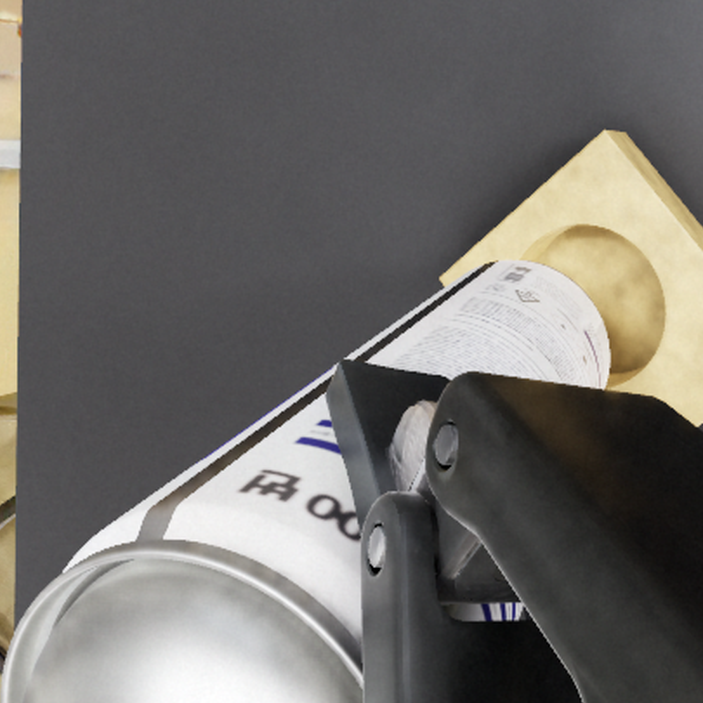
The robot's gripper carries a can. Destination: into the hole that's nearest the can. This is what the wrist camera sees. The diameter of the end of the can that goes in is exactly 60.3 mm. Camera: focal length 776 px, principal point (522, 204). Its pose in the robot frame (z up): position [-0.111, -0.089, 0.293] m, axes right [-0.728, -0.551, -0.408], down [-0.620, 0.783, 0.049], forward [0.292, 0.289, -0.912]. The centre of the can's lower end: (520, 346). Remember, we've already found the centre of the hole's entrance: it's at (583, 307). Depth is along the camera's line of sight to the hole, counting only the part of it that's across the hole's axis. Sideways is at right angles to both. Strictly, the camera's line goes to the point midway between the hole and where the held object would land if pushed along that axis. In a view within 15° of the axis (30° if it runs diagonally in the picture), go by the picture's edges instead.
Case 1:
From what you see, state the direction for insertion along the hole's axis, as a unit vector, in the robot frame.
[0.00, 0.00, -1.00]
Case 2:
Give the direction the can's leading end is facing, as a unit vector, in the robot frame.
[0.19, 0.04, -0.98]
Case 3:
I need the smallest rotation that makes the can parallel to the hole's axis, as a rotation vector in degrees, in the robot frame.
[-3, 11, 0]
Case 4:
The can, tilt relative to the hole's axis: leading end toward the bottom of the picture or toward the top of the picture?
Up
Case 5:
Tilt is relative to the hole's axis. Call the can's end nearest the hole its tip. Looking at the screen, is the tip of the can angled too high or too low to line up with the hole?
Too high
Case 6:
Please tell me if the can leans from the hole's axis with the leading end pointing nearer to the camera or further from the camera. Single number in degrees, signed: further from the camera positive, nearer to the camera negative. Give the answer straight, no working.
7
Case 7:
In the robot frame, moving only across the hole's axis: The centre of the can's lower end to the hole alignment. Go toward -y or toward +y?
-y
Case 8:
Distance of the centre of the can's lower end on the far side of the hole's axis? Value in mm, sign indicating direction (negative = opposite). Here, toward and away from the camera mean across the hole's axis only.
9.9
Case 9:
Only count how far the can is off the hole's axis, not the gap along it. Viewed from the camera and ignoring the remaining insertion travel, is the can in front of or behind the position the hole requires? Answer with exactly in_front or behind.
behind
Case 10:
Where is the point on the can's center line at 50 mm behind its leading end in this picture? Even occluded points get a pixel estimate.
(476, 404)
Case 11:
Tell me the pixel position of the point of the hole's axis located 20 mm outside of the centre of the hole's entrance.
(564, 316)
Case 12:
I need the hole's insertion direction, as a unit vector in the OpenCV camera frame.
[0.41, -0.05, 0.91]
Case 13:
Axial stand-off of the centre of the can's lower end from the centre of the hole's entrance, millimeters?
40.0 mm
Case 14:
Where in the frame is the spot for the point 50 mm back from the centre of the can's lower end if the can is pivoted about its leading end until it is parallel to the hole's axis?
(444, 386)
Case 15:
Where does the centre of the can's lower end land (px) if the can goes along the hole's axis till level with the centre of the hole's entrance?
(564, 323)
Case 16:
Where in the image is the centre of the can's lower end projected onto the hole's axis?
(542, 328)
